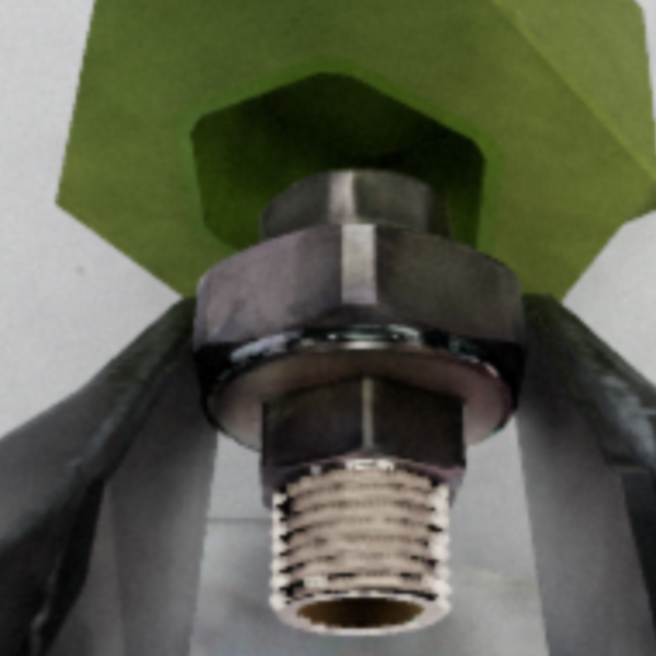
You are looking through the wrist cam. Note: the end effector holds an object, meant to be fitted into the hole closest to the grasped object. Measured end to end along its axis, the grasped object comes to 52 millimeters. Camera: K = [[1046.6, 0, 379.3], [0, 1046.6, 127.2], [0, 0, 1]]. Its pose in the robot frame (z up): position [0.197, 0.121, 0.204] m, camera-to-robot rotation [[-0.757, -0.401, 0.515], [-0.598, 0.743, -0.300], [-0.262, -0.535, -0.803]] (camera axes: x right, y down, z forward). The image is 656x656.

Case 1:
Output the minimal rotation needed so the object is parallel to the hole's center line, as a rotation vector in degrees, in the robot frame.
[8, 7, -5]

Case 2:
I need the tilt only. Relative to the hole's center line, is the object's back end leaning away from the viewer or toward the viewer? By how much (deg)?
Away, 8 degrees

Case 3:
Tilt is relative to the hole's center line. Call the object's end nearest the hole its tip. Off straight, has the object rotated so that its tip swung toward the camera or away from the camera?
Toward the camera

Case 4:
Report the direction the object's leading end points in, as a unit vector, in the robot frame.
[0.64, -0.76, -0.07]

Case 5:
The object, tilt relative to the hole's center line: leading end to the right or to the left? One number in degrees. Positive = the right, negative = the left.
-9

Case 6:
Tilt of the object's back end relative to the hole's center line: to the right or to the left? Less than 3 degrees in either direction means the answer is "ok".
Right

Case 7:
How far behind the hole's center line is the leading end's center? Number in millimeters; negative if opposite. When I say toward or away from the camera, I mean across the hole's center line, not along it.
-1.0

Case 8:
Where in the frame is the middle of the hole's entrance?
(337, 194)

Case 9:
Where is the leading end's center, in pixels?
(359, 218)

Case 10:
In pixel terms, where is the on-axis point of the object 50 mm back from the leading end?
(361, 599)

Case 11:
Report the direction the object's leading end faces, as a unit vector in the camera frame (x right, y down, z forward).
[-0.01, -0.79, 0.62]

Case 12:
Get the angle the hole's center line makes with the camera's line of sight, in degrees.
47 degrees

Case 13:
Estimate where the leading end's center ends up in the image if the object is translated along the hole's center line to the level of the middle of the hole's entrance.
(364, 194)
